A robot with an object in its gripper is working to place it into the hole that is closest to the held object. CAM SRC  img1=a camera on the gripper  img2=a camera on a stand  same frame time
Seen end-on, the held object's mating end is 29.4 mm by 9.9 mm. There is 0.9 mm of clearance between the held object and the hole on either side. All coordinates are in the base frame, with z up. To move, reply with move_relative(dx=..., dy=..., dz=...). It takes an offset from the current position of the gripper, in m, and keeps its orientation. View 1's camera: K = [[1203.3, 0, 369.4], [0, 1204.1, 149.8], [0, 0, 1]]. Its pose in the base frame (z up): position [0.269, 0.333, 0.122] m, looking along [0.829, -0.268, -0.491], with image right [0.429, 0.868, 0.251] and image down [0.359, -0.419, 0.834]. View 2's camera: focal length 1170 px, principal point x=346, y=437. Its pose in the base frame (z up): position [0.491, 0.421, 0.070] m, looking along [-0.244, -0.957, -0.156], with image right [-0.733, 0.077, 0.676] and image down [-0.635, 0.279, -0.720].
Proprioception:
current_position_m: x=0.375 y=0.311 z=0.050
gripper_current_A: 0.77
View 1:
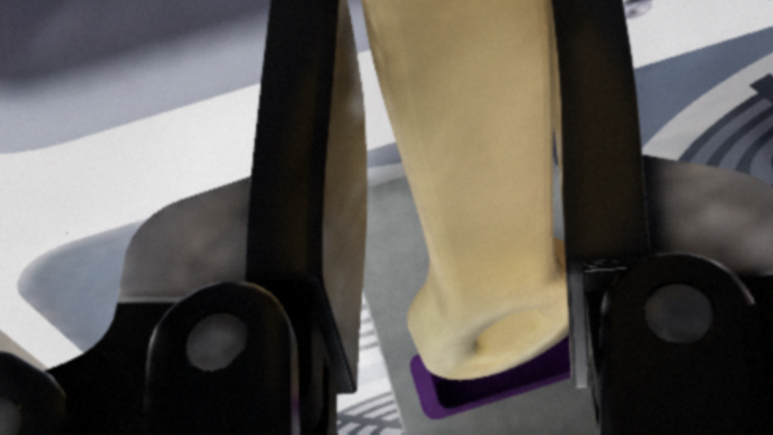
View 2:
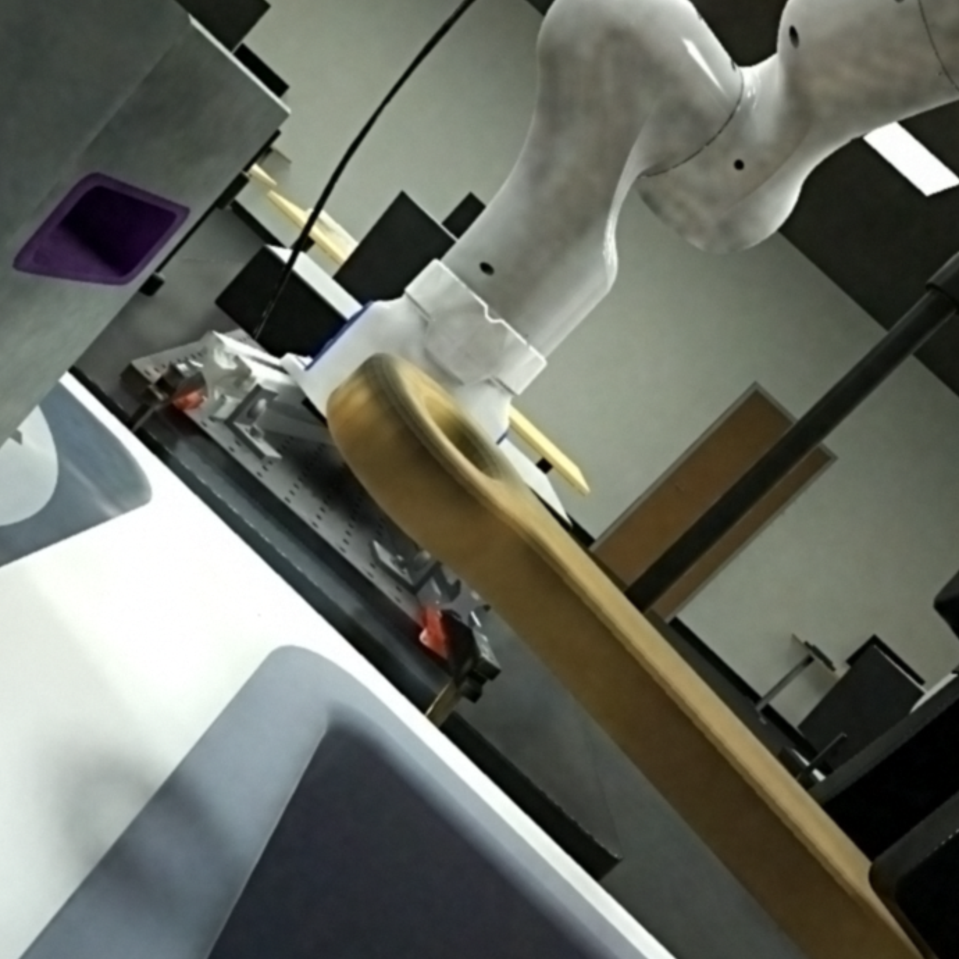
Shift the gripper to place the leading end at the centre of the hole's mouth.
move_relative(dx=0.032, dy=-0.008, dz=-0.008)
